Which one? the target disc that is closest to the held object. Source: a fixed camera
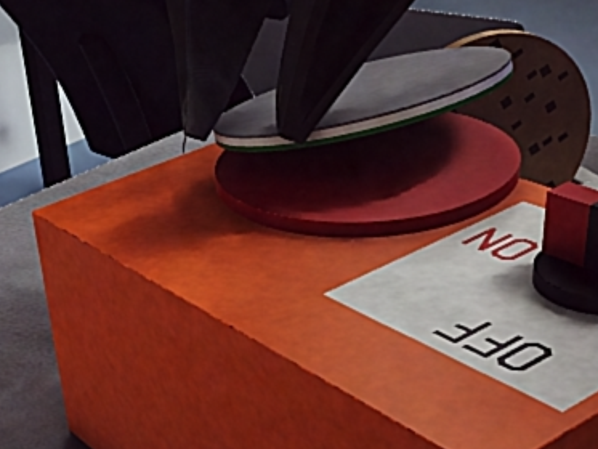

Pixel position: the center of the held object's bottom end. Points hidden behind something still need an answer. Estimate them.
[358, 104]
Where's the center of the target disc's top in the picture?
[362, 158]
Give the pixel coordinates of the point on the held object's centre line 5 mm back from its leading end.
[355, 91]
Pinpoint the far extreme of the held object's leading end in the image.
[362, 77]
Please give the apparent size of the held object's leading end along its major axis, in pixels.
304
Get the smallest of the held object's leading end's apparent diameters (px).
57
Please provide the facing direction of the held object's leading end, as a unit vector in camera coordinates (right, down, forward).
[0.27, 0.90, 0.33]
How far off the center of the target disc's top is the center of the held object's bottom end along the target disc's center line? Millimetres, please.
16 mm
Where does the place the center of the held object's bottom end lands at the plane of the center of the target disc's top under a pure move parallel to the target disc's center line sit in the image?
[358, 142]
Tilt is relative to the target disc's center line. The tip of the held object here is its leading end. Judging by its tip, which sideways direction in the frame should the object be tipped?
Left
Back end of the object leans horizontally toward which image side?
Left
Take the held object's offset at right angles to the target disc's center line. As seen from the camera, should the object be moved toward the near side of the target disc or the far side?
near
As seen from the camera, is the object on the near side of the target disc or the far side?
far
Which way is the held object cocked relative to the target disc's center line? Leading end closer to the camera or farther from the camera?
Closer
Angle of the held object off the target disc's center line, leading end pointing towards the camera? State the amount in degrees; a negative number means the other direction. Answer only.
9
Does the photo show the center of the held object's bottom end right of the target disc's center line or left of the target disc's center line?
Left
